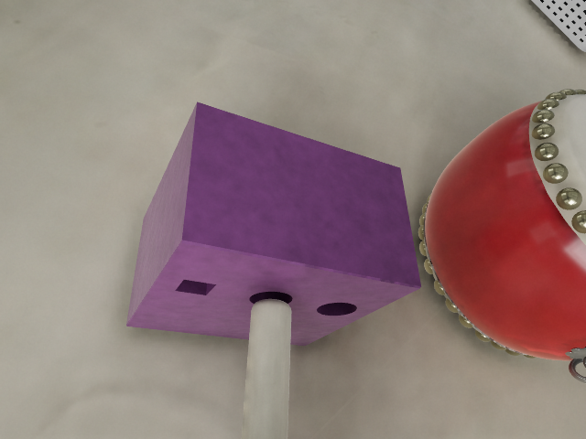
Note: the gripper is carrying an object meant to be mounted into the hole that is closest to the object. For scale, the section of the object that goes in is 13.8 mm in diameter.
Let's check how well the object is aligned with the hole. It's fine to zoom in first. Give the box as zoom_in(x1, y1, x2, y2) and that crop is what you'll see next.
zoom_in(160, 209, 390, 439)
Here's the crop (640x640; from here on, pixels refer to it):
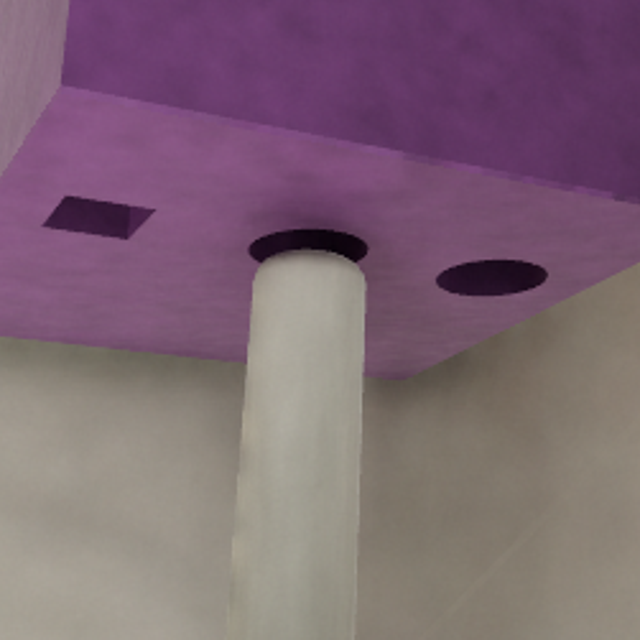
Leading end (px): (310, 262)
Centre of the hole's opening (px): (308, 250)
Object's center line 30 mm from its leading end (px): (296, 519)
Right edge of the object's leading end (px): (363, 264)
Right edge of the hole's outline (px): (368, 250)
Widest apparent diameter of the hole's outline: 120 px
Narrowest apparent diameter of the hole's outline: 41 px
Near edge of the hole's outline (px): (308, 228)
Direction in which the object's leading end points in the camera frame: [0.03, -0.86, 0.51]
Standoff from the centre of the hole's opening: 4 mm
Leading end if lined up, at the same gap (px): (308, 282)
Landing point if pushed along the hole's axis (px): (310, 229)
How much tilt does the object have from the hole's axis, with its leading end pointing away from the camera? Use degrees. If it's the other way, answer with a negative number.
1
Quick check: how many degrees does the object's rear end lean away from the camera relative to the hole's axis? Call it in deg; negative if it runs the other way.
-1
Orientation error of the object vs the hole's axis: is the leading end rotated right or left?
Right
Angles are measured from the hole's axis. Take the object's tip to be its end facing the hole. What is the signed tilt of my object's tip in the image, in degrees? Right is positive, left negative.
3°
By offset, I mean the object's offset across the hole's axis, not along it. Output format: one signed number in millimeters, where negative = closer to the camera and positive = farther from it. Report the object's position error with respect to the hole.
-8
